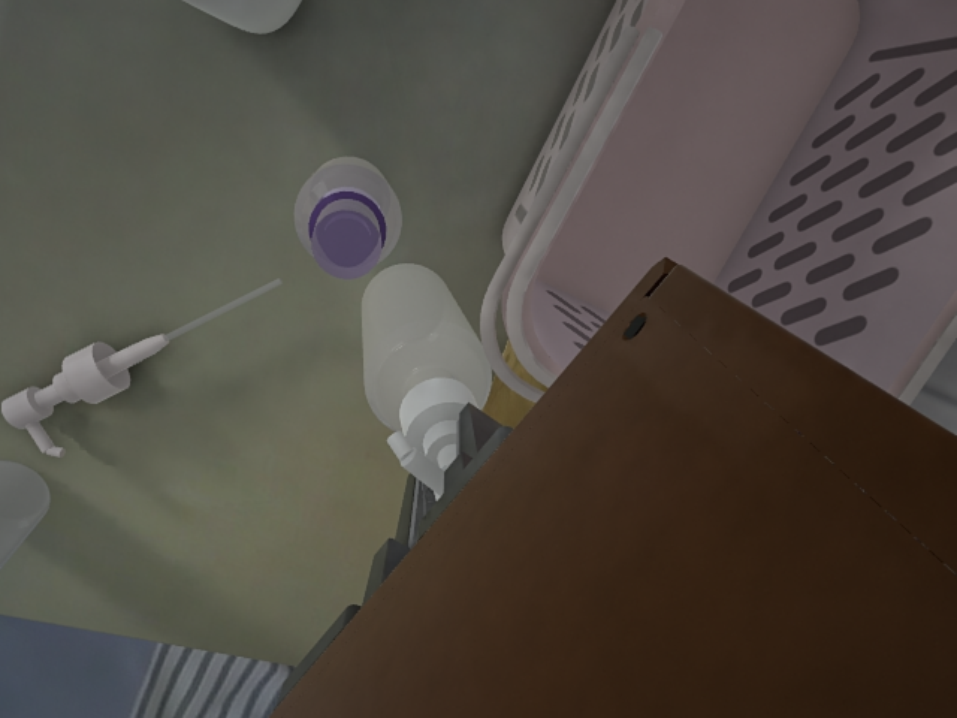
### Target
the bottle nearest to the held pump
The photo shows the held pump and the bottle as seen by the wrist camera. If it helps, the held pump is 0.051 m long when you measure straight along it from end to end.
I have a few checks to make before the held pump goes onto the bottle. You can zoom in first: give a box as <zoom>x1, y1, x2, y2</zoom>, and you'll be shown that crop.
<zoom>340, 340, 510, 510</zoom>
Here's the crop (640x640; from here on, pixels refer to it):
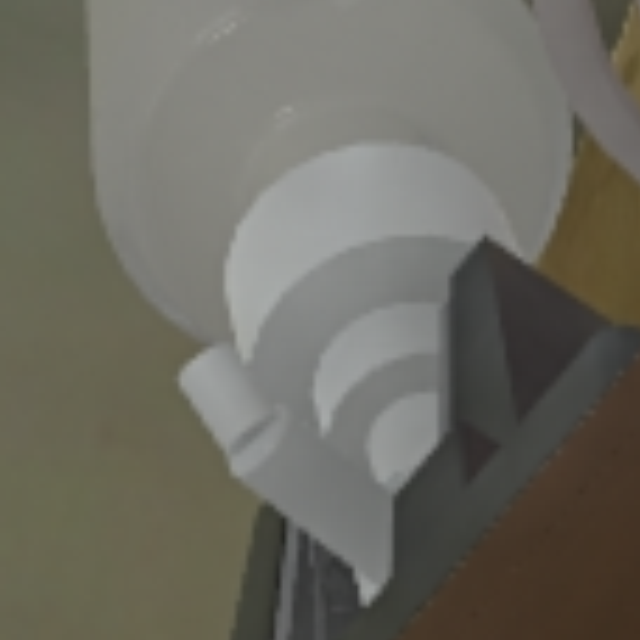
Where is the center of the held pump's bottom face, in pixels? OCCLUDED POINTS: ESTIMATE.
(369, 266)
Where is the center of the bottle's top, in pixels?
(352, 205)
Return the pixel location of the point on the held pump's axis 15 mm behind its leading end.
(396, 360)
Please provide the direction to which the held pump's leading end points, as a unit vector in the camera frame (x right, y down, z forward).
[-0.20, -0.43, 0.88]
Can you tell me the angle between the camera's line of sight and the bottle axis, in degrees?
23
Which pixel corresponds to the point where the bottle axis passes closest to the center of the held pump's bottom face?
(364, 247)
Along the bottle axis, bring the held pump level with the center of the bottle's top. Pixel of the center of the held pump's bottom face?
(356, 224)
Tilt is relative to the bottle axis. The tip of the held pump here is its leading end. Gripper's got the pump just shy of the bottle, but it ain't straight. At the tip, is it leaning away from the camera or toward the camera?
Toward
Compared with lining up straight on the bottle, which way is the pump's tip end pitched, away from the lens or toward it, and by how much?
Toward the lens, 7°
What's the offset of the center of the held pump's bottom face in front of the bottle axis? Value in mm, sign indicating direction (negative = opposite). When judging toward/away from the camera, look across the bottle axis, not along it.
-1.8
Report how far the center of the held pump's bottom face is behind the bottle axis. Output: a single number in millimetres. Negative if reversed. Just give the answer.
1.8
